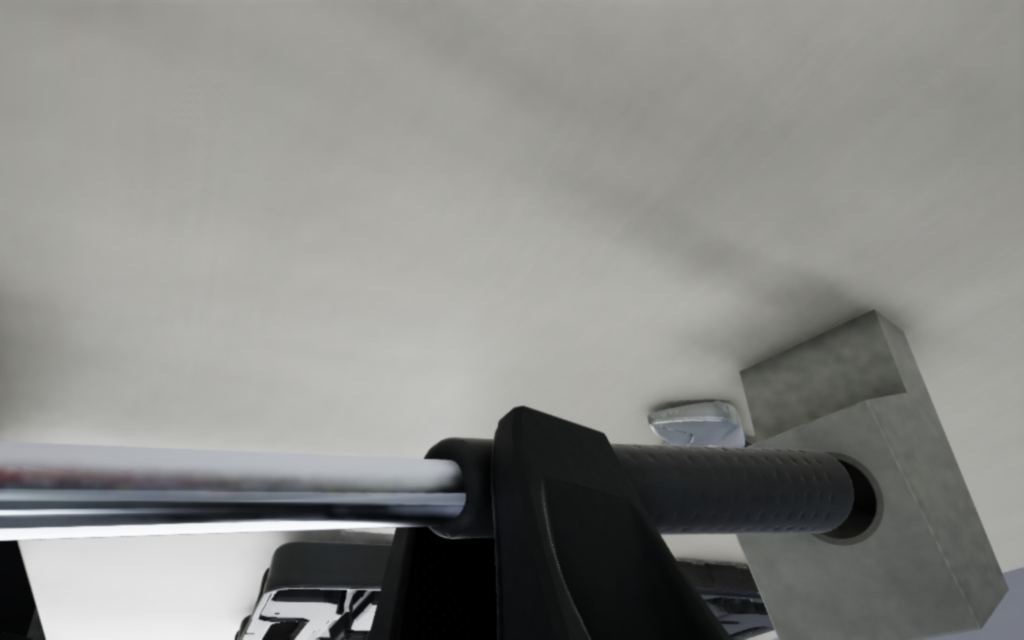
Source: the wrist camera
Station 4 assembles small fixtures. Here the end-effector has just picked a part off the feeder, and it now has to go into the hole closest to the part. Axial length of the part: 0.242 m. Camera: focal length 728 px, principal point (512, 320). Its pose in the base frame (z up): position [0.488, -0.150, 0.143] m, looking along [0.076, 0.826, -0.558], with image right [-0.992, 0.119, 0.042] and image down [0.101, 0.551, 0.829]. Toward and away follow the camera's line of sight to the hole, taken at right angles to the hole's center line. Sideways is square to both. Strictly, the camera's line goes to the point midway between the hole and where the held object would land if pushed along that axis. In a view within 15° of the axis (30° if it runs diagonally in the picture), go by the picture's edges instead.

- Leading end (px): (815, 490)
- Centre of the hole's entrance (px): (834, 498)
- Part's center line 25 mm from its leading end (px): (770, 490)
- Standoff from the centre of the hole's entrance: 1.72 cm
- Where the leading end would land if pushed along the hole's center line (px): (836, 482)

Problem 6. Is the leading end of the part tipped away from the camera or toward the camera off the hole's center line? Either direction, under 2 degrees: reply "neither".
neither

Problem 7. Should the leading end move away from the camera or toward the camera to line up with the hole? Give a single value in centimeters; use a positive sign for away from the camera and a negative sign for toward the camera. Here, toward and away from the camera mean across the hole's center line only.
0.32

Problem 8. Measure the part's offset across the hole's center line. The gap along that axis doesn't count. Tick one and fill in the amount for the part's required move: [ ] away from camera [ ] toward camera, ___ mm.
Away from camera, 3.2 mm

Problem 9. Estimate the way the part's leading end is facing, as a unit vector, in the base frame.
[-0.66, 0.72, -0.20]

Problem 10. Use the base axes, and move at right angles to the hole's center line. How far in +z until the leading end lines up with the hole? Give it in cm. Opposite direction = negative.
0.38

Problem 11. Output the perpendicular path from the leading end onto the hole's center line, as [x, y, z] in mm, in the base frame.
[1.2, 3.0, 3.8]

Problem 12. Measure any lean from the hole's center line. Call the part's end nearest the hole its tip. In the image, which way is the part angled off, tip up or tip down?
Tip down

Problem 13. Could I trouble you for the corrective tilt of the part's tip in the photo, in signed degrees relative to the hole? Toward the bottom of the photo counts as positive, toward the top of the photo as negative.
-10°
